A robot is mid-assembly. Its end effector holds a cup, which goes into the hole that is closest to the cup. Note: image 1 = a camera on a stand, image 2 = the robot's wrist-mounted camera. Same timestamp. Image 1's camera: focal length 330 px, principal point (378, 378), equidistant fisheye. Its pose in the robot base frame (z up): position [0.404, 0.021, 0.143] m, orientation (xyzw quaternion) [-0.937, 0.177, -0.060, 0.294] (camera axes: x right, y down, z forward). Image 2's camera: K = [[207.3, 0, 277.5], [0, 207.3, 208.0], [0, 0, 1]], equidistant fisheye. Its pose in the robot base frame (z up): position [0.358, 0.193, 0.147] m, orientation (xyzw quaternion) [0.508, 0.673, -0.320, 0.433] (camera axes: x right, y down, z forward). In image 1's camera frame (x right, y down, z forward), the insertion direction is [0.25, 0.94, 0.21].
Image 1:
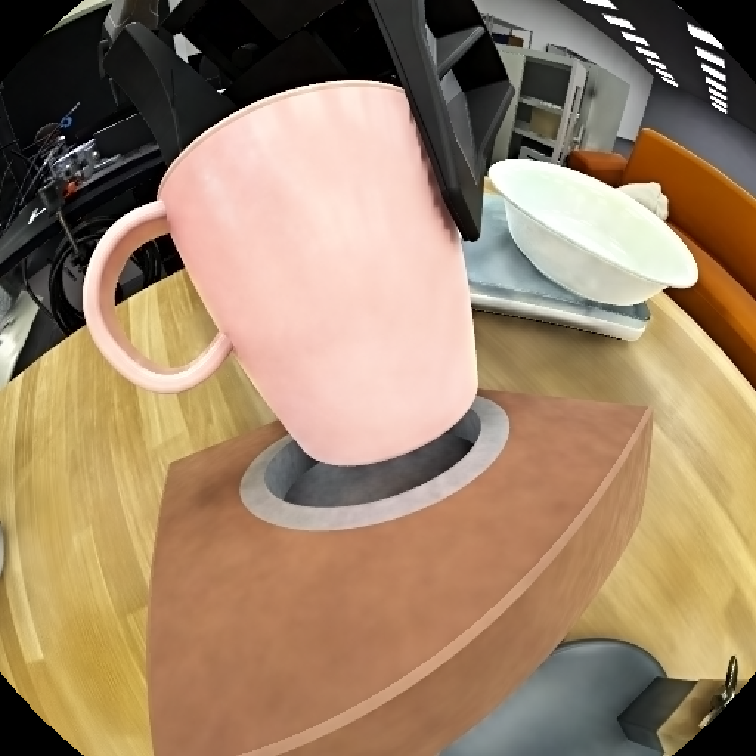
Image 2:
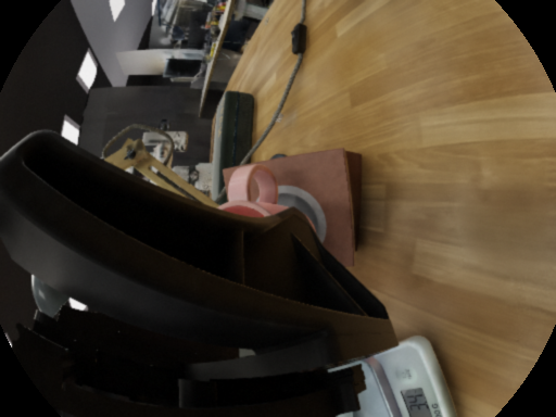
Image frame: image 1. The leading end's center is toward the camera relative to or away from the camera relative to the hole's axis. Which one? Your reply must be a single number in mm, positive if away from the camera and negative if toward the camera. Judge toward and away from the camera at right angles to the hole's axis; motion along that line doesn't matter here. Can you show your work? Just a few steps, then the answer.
Image 1: leading end at (387, 408), hole at (369, 440)
Image 2: leading end at (289, 237), hole at (286, 225)
Let g be the gap along the axis, d the offset away from image 1's camera, and s the offset to the right in image 1
s ≈ 6.5 mm
In image 1 it looks 6.7 mm out along the axis: 0.92 g + 0.38 d - 0.02 s = 6.7
In image 2 it looks 8.8 mm across the axis (down is positive): 0.88 d + 0.48 s = 8.8
Solving: g = 4.8 mm, d = 6.5 mm
=> 6.5

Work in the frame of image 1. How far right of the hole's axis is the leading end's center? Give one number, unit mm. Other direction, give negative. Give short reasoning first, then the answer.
Leading end at (387, 408), hole at (369, 440)
Gap along the axis ≈ 4.7 mm
Pushed straight in, it lands at (391, 424)
Its miss has a component of 25.8 px right
Scale that way ≈ 3.97 px/mm
Offset = 25.8 / 3.97 = 6.5 mm
=> 6.5

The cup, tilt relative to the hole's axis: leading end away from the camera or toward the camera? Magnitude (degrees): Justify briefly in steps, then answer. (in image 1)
If it were straight, the cup would be seen about 72° from end-on
It's seen about 64° from end-on
Its rear end leans 72 - 64 = 8° toward the camera, so its leading end points away from the camera
=> 8 degrees away

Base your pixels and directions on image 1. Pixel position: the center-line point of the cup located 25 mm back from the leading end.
(352, 317)

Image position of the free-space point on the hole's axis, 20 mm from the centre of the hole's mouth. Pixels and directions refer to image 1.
(346, 362)

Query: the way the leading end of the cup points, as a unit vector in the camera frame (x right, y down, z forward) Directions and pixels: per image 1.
[0.34, 0.88, 0.35]

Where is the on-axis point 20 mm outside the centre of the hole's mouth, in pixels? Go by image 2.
(277, 233)

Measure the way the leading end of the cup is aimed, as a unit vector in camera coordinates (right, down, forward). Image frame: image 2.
[0.45, -0.06, 0.89]

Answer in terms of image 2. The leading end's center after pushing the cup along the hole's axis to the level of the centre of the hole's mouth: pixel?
(290, 235)

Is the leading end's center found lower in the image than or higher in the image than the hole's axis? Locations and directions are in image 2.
lower

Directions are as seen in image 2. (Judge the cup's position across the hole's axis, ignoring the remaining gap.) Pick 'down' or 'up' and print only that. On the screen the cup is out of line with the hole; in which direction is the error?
down
